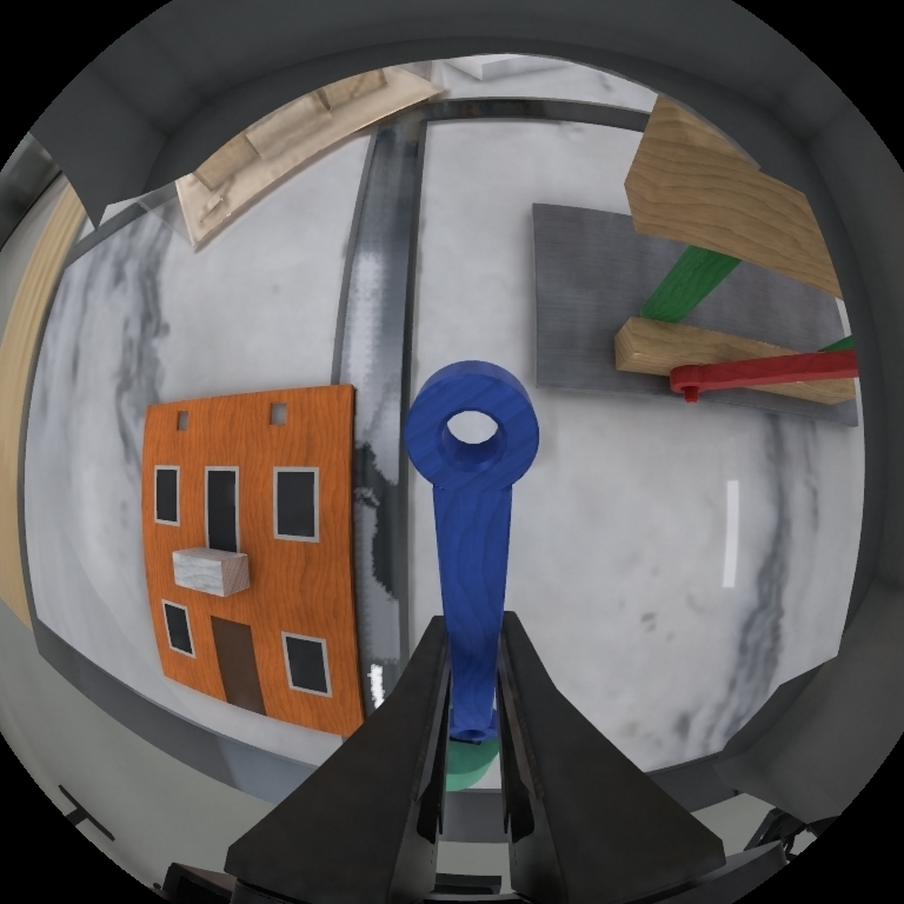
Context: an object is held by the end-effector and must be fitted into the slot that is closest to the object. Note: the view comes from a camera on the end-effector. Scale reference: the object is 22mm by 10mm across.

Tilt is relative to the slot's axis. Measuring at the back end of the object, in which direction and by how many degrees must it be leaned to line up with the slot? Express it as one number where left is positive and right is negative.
-6°

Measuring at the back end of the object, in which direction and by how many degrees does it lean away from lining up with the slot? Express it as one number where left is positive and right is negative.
+6°

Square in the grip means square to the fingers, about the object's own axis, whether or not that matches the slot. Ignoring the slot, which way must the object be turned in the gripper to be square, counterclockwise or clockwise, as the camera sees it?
It must be turned counterclockwise in the gripper.

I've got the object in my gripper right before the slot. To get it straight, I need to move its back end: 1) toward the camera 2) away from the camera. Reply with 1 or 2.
2

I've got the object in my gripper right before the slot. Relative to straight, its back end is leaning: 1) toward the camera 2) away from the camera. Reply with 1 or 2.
1

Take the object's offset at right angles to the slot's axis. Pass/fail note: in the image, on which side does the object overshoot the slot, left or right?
Right

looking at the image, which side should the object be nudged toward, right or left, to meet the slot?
left

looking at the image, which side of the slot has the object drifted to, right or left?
right

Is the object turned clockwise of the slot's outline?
No.

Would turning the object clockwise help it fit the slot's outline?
Yes.
